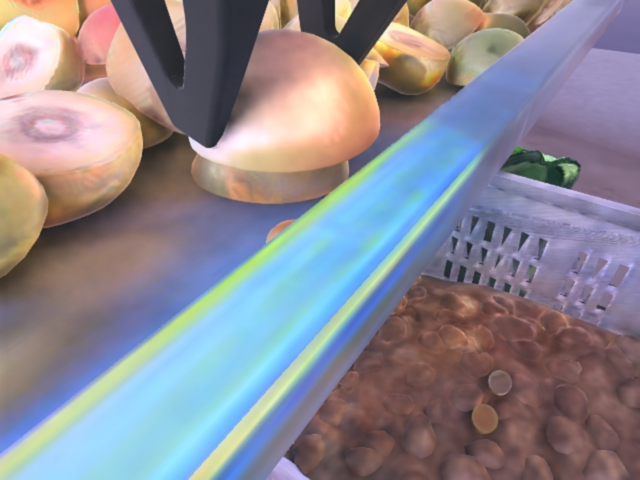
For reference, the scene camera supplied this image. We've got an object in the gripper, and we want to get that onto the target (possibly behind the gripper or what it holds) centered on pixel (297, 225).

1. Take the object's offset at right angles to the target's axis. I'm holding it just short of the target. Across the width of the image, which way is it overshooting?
To the left.
